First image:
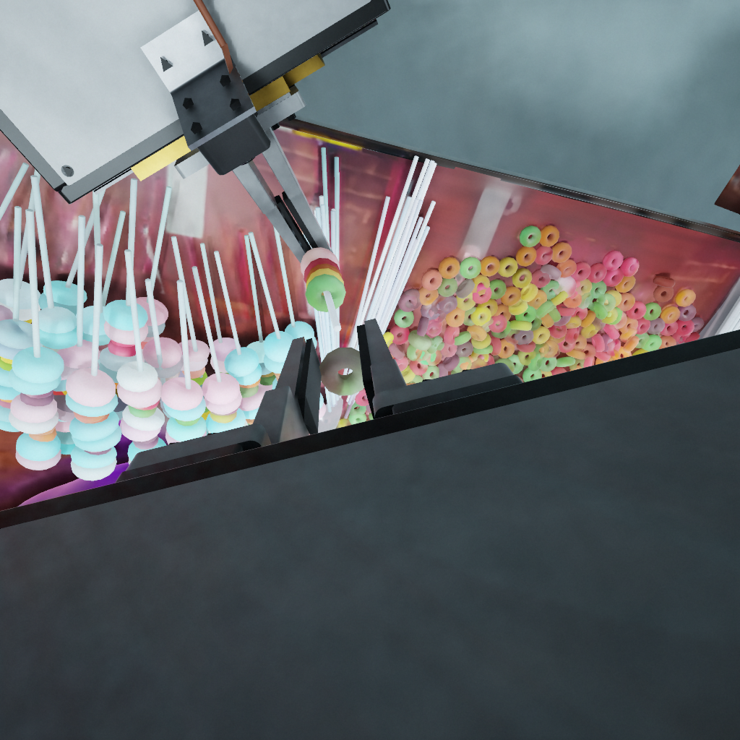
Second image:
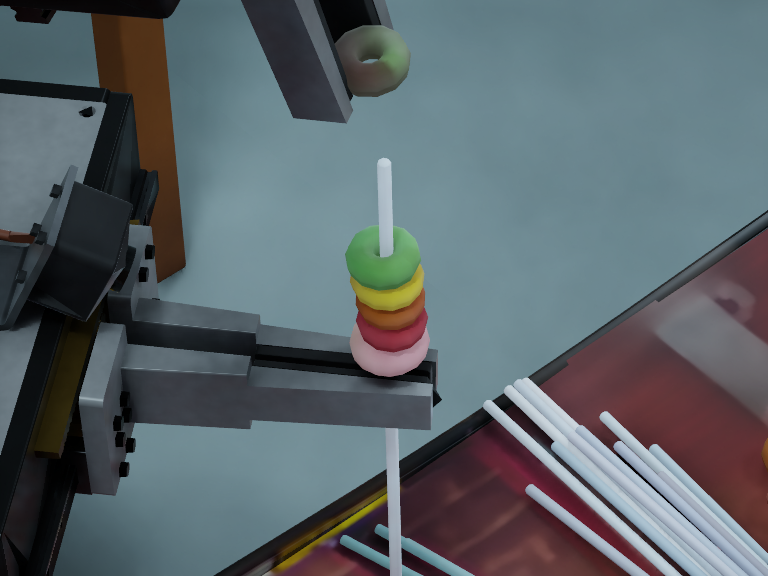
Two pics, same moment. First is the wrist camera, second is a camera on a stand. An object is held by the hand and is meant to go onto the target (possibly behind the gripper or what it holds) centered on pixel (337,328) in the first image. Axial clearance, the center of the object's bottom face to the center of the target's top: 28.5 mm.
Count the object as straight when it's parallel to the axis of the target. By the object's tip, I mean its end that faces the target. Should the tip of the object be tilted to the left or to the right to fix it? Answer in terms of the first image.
The tip should be tilted to the left.
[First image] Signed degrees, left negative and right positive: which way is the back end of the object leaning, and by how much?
-5.8°
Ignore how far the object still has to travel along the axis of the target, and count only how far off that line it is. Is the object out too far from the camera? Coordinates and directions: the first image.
No
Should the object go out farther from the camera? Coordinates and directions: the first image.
Yes
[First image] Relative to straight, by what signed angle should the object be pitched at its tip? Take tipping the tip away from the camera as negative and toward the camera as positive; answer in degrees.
+3.0°
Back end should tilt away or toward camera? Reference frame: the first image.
away
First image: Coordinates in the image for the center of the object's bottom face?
x=344, y=365
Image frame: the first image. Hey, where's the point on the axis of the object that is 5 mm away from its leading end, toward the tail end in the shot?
x=345, y=373
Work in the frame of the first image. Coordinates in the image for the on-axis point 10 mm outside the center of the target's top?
x=341, y=341
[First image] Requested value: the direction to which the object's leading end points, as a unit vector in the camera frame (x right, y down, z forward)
[-0.10, -0.55, 0.83]
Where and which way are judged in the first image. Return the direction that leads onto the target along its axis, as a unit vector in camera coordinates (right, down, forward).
[-0.21, -0.56, 0.80]
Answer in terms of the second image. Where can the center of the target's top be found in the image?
x=384, y=161
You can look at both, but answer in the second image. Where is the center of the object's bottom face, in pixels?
x=372, y=72
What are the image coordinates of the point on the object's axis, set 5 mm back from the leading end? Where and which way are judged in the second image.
x=369, y=57
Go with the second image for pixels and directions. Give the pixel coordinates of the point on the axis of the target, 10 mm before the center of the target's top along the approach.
x=383, y=130
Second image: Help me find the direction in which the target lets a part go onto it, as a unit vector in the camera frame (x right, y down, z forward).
[0.01, 0.69, 0.73]
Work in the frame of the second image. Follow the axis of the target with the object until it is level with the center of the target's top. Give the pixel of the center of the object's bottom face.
x=373, y=164
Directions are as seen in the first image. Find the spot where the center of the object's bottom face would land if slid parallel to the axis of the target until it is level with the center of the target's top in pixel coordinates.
x=332, y=326
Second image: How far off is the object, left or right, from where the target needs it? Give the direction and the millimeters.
2.4 mm left
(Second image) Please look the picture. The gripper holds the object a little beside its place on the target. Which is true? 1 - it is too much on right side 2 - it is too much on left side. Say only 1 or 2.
2
